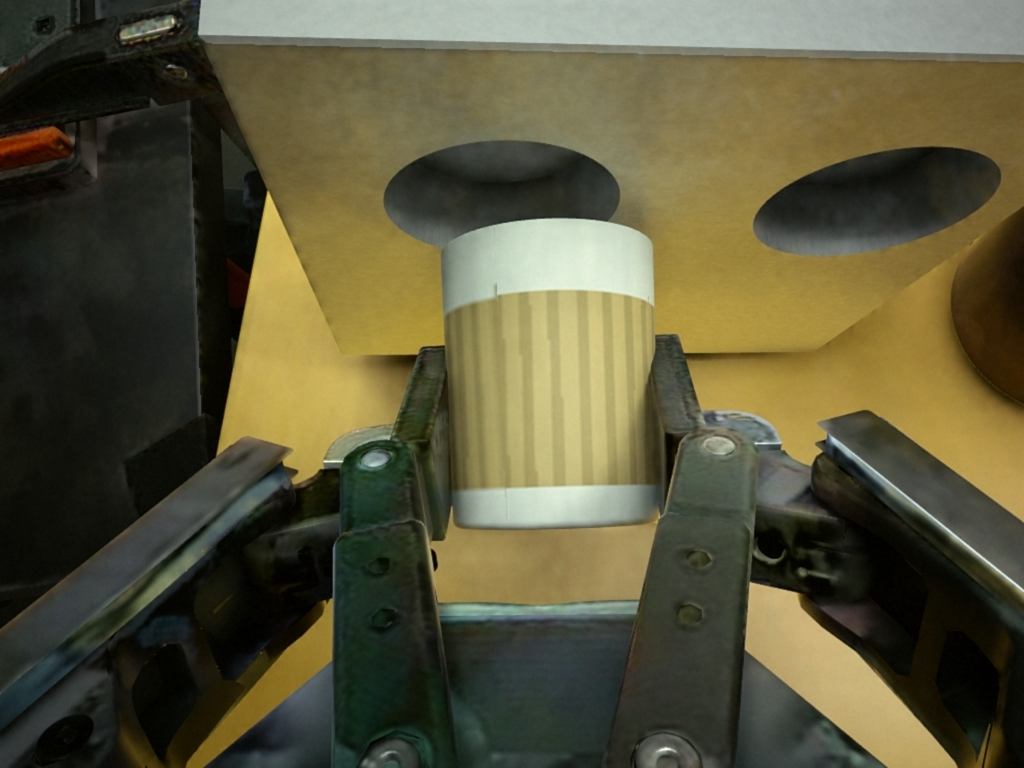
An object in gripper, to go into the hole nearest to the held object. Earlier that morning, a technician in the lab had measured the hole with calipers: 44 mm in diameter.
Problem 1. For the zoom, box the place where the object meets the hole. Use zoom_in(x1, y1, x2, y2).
zoom_in(310, 0, 850, 540)
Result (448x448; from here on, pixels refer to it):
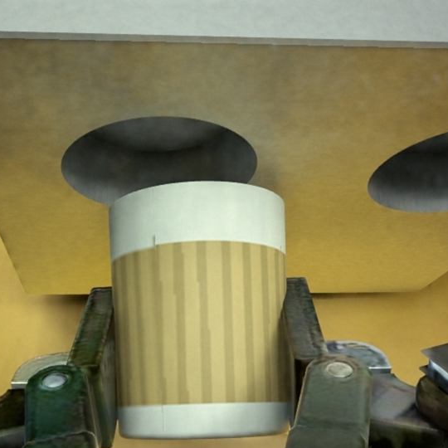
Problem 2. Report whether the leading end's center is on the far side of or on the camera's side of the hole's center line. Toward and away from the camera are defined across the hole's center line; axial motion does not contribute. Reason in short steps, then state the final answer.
Leading end at [195, 211], hole at [159, 170]
Gap along the axis ≈ 4.3 mm
Pushed straight in, it lands at [195, 195]
Its miss has a component of 26.5 px away from the camera
Scale that way ≈ 1.94 px/mm
Offset = 26.5 / 1.94 = 13.7 mm
Answer: far side
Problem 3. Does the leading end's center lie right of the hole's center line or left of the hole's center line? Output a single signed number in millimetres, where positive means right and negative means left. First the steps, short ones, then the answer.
Leading end at [195, 211], hole at [159, 170]
Gap along the axis ≈ 4.3 mm
Pushed straight in, it lands at [195, 195]
Its miss has a component of 34.8 px right
Scale that way ≈ 4.23 px/mm
Offset = 34.8 / 4.23 = 8.2 mm
Answer: 8.2
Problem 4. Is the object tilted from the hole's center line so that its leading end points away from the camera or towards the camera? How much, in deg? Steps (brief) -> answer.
If it were straight, the object would be seen about 66° from end-on
It's seen about 73° from end-on
Its tail end leans 73 - 66 = 7° away from the camera, so its leading end points towards the camera
Answer: 7° towards
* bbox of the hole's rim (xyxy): [60, 116, 257, 211]
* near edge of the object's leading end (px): [197, 181]
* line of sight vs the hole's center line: 62°
